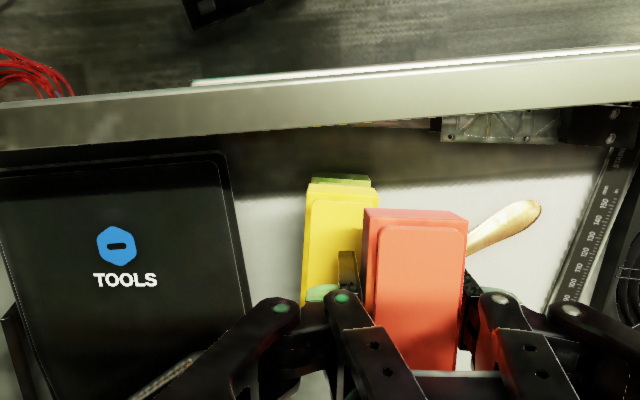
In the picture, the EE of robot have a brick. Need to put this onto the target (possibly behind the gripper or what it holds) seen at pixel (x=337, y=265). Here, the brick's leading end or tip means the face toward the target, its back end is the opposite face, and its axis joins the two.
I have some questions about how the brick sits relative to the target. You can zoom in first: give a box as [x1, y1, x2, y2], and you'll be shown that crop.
[230, 80, 550, 400]
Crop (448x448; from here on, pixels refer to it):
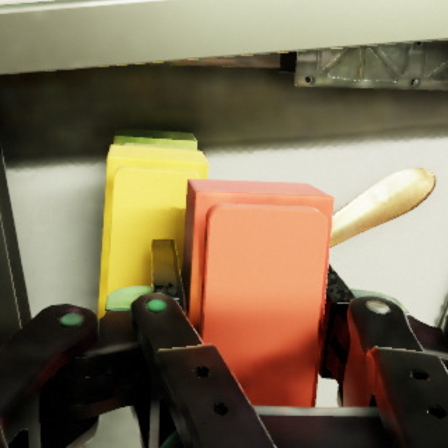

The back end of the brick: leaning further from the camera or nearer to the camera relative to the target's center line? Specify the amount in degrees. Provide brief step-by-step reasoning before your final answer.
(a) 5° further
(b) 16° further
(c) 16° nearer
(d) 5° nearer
If it were straight, the brick would be seen about 28° from end-on
It's seen about 23° from end-on
Its back end leans 28 - 23 = 5° nearer to the camera, so its leading end points further from the camera
So: d

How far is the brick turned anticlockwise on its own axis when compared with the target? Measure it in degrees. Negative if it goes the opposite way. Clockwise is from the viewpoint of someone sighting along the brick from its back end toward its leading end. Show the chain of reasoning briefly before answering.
Across its leading end, its midline runs from (180,293) to (299,298)
Matched to the target, that would run from (181,292) to (299,300)
So it's rolled about 2° anticlockwise
So: 2

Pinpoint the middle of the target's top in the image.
(150,260)

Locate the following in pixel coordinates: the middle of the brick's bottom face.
(240,296)

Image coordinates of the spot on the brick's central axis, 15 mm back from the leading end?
(251,319)

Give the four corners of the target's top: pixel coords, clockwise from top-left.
(113,166), (202,173), (185,346), (102,340)

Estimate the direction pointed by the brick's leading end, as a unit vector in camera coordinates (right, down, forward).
[0.01, -0.14, 0.99]

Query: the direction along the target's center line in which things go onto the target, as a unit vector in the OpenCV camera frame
[0.03, -0.23, 0.97]

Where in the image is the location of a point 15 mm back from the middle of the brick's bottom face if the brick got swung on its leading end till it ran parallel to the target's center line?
(250,324)

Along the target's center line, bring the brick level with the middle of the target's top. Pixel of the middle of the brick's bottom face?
(226,259)
